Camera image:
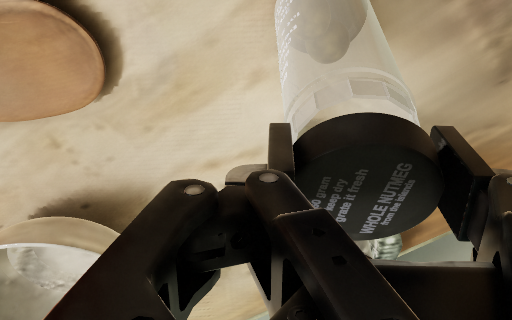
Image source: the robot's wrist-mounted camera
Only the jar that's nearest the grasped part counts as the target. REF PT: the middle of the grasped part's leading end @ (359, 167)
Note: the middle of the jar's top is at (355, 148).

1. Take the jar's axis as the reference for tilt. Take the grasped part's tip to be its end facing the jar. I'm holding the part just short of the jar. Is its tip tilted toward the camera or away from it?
Toward the camera.
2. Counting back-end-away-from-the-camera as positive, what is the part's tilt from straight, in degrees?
3 degrees
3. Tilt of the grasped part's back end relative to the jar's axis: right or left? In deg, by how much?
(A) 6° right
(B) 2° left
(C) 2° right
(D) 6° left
D
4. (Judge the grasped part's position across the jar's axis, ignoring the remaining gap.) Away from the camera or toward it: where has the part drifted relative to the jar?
Away from it
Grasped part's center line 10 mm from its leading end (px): (362, 190)
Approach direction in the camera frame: [-0.04, -0.68, 0.73]
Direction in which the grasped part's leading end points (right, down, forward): [0.04, -0.74, 0.67]
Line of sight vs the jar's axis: 44°
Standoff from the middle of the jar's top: 2.9 mm
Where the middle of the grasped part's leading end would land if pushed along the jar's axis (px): (357, 161)
